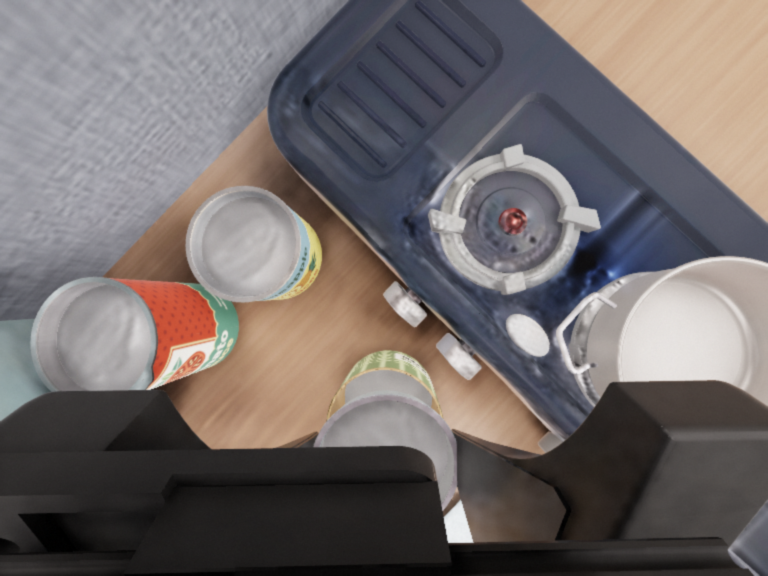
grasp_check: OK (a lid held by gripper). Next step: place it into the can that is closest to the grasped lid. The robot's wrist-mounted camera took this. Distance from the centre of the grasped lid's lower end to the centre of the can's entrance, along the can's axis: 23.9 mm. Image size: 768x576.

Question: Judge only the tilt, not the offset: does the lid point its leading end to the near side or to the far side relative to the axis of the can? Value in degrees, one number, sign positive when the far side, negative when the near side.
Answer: -6
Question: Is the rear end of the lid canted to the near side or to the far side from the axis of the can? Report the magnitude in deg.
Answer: Far side, 6 degrees
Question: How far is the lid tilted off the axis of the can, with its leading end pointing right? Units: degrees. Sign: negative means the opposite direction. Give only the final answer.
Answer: -4
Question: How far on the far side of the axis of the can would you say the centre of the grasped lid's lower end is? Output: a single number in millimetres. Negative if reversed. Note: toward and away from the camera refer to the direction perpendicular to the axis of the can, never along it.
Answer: +1
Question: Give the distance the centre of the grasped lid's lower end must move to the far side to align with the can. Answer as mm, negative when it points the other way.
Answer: -1
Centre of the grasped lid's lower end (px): [385, 451]
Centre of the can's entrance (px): [384, 426]
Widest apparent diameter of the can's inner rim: 115 px
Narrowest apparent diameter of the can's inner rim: 111 px
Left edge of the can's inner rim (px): [328, 421]
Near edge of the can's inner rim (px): [389, 369]
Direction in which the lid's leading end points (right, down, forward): [-0.02, -0.08, 1.00]
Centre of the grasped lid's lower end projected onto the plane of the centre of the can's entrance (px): [387, 429]
